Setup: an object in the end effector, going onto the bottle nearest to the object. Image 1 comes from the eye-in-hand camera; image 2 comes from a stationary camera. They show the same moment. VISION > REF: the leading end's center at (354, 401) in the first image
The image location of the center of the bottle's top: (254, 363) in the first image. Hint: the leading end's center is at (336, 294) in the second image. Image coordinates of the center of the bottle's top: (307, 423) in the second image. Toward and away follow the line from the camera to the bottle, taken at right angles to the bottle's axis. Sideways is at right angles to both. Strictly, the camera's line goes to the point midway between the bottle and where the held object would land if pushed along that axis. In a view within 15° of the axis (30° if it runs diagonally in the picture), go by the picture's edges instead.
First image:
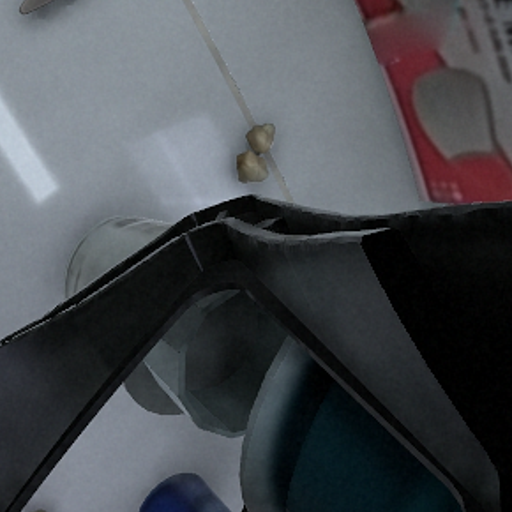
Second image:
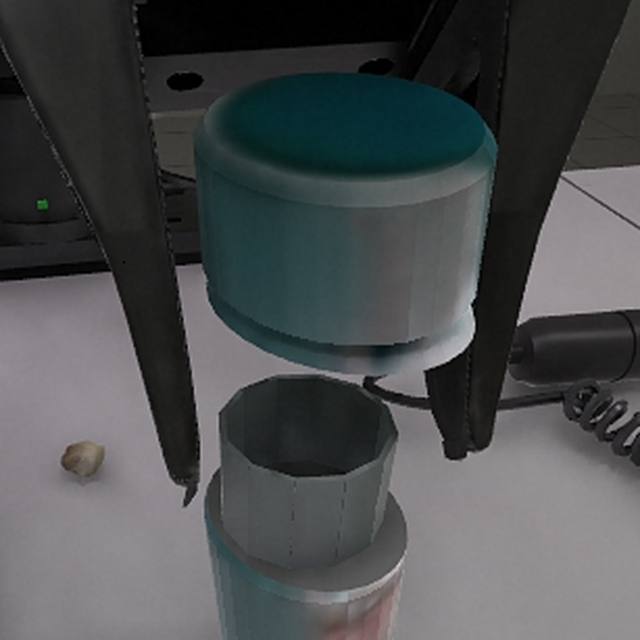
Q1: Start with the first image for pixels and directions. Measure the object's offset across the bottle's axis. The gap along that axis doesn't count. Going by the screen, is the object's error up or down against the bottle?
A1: The error is up on the screen.
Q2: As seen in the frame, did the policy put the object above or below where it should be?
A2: Above
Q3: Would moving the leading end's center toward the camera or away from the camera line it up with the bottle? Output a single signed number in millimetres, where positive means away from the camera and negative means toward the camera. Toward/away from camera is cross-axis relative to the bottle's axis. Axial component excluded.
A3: +1.6
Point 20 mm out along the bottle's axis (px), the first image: (328, 409)
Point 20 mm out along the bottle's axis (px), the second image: (314, 317)
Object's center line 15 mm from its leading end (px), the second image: (346, 190)
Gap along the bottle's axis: 24.6 mm
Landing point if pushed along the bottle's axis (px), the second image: (324, 428)
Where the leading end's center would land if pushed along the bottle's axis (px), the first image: (256, 346)
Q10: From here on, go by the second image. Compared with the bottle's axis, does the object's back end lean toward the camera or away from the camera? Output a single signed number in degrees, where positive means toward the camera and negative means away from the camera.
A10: +1
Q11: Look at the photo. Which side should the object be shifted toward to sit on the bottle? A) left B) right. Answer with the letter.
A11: A
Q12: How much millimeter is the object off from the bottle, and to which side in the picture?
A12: 3.0 mm to the right
